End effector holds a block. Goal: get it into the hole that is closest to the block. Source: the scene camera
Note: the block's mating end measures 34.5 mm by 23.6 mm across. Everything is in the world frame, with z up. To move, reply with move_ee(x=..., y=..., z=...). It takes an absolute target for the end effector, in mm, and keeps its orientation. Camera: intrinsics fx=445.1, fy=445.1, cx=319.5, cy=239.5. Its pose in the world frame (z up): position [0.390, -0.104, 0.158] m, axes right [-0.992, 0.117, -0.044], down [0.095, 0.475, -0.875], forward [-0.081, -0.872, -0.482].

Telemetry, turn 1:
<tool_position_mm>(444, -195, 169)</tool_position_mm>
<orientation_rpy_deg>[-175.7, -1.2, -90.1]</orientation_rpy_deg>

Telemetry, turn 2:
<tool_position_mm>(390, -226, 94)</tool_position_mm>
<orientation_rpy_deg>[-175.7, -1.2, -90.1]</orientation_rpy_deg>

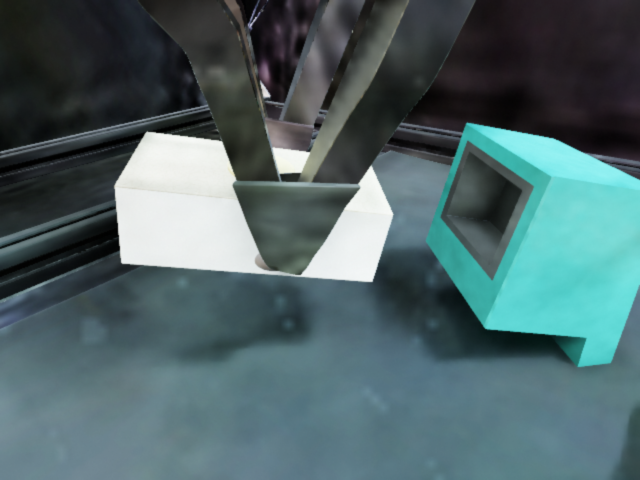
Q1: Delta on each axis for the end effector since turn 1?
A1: (-54, -31, -75)
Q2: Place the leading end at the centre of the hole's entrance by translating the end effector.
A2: move_ee(x=354, y=-228, z=94)
